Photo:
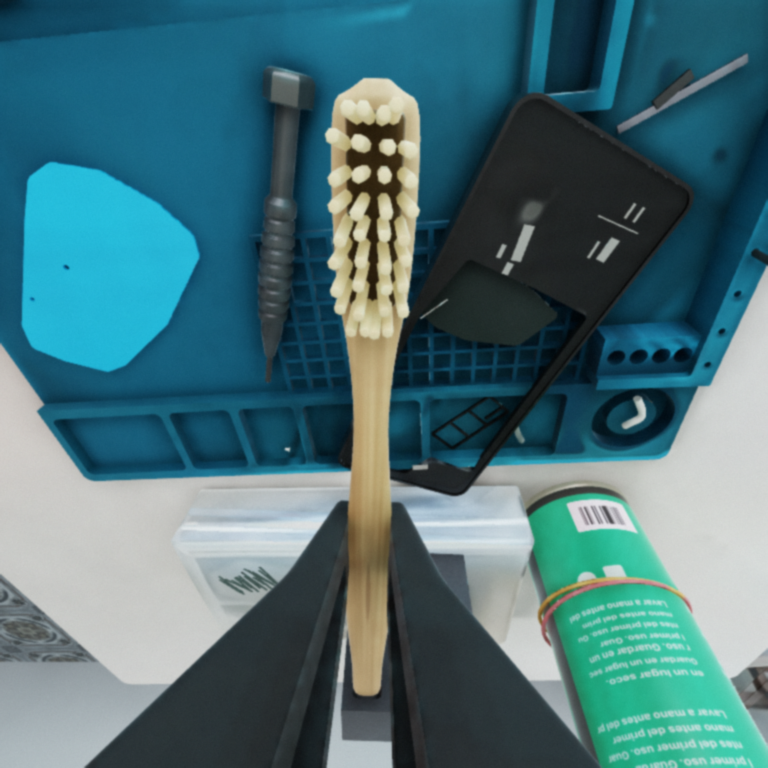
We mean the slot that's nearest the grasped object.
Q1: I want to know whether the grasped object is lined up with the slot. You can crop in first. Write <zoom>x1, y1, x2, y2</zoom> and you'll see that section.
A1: <zoom>310, 640, 410, 740</zoom>
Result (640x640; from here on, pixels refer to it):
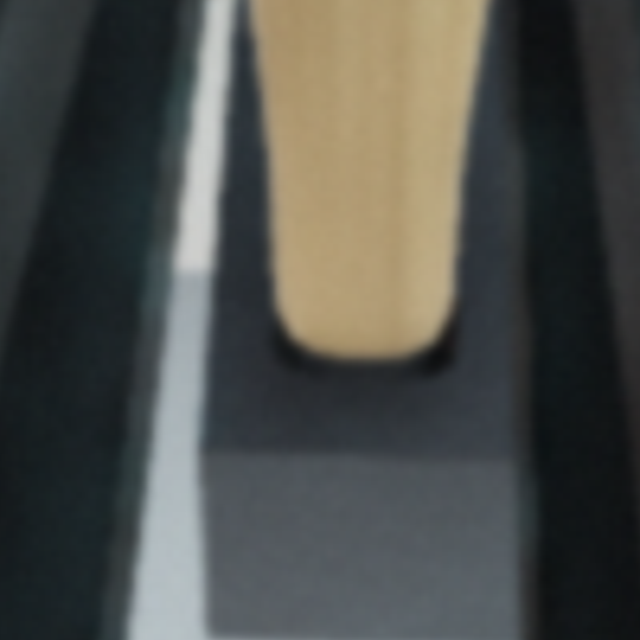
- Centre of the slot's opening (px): (366, 324)
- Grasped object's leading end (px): (363, 332)
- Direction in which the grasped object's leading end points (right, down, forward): [-0.03, 0.82, 0.58]
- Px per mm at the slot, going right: 16.5
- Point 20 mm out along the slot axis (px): (374, 193)
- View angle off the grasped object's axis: 18.3 degrees
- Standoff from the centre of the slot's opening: 5.9 mm
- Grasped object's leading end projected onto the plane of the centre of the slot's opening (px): (361, 368)
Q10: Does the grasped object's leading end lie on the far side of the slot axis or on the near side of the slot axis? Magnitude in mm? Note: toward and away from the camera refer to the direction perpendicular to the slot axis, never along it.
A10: 2.3 mm to the near side
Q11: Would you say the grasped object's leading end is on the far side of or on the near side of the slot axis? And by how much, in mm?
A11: 2.3 mm to the near side
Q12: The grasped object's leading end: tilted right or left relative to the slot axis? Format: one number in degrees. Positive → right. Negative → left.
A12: 0.9
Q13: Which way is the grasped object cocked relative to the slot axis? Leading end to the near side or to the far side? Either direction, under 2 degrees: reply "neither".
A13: neither
